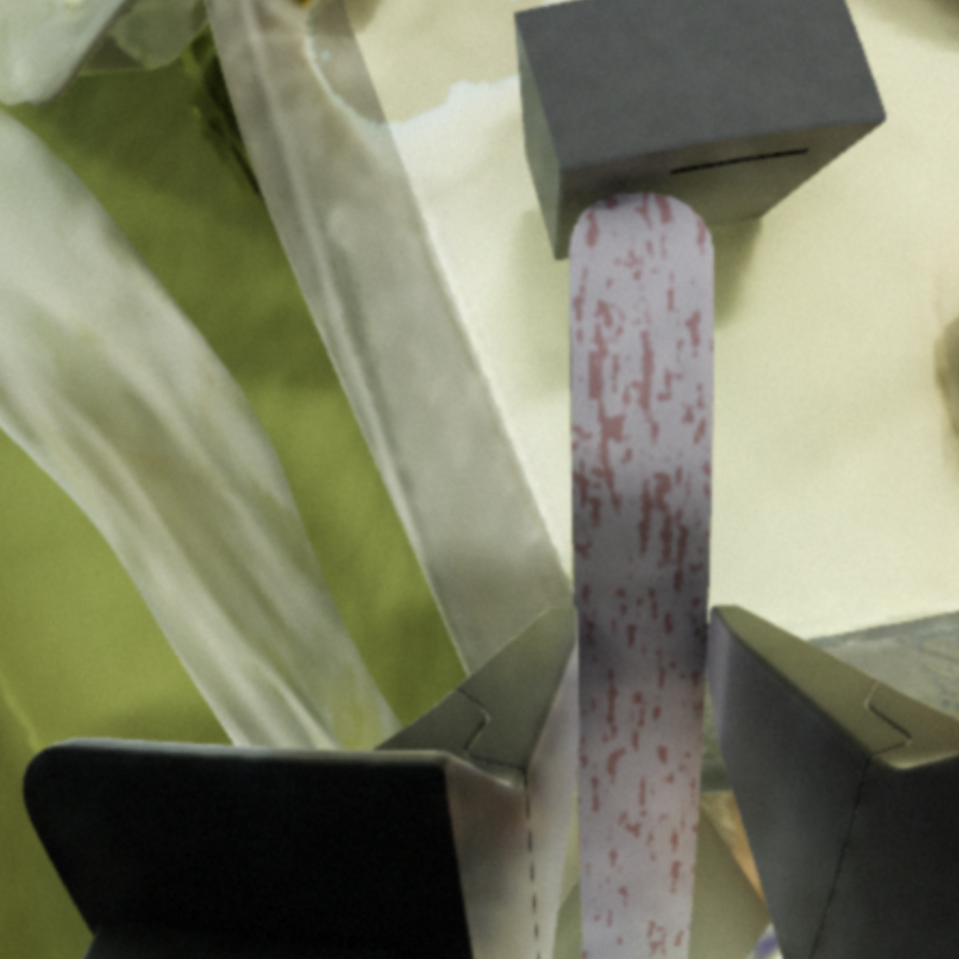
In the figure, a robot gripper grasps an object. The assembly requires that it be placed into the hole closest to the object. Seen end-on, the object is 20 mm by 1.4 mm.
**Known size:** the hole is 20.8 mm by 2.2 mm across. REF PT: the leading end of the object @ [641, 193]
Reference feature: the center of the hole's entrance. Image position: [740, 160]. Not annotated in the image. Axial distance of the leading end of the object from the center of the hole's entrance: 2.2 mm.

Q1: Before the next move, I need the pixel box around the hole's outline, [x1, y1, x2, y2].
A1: [669, 148, 810, 174]

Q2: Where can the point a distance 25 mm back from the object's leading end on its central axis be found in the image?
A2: [642, 368]

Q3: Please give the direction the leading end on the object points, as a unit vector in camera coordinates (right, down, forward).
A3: [-0.01, -0.95, -0.30]

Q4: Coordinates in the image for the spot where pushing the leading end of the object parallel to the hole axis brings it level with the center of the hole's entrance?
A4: [637, 178]

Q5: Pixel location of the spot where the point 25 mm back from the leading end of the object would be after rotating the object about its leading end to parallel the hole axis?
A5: [688, 363]

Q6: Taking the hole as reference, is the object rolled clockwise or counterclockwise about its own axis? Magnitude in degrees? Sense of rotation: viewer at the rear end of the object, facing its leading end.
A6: 2° clockwise

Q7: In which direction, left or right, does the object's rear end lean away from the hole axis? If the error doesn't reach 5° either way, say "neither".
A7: left

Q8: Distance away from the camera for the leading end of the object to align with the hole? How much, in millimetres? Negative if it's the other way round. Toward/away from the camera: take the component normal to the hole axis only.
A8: +4.0

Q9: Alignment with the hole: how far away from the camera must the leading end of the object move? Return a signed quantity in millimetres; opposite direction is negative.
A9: +4.0
